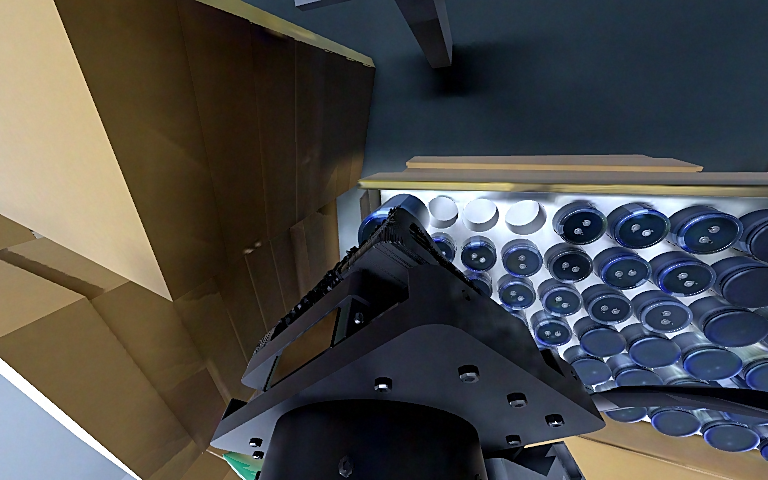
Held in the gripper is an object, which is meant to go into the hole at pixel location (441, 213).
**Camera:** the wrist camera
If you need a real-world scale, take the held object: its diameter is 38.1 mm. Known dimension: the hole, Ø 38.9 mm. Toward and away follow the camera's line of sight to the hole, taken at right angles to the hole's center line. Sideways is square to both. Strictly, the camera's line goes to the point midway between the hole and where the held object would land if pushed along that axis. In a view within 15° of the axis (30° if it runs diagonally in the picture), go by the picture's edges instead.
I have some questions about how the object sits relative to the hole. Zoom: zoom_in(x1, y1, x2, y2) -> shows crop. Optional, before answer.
zoom_in(350, 130, 490, 270)
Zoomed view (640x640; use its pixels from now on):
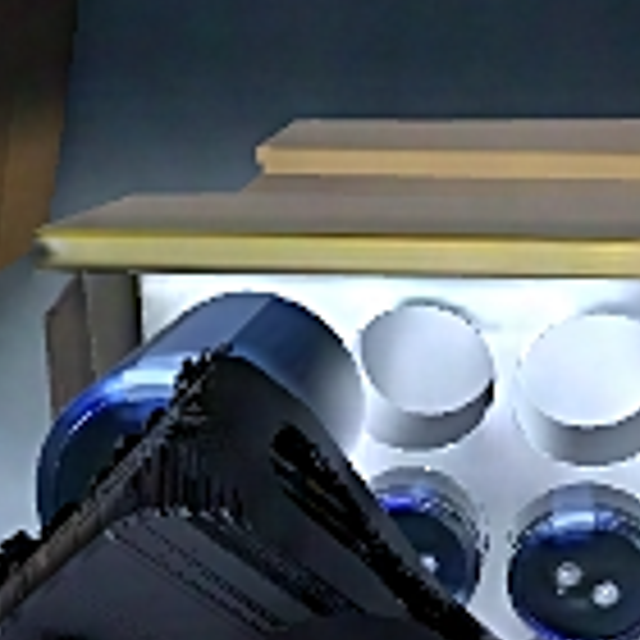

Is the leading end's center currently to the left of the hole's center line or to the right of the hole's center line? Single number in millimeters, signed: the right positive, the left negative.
-27.4

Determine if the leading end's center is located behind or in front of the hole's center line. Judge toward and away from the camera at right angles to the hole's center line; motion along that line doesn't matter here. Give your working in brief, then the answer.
Leading end at [252, 401], hole at [416, 381]
Gap along the axis ≈ 108.7 mm
Pushed straight in, it lands at [352, 276]
Its miss has a component of 62.8 px toward the viewer
Scale that way ≈ 3.85 px/mm
Offset = 62.8 / 3.85 = 16.3 mm
Answer: in front
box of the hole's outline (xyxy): [341, 307, 496, 452]
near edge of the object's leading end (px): [302, 301]
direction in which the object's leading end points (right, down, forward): [0.30, -0.37, 0.88]
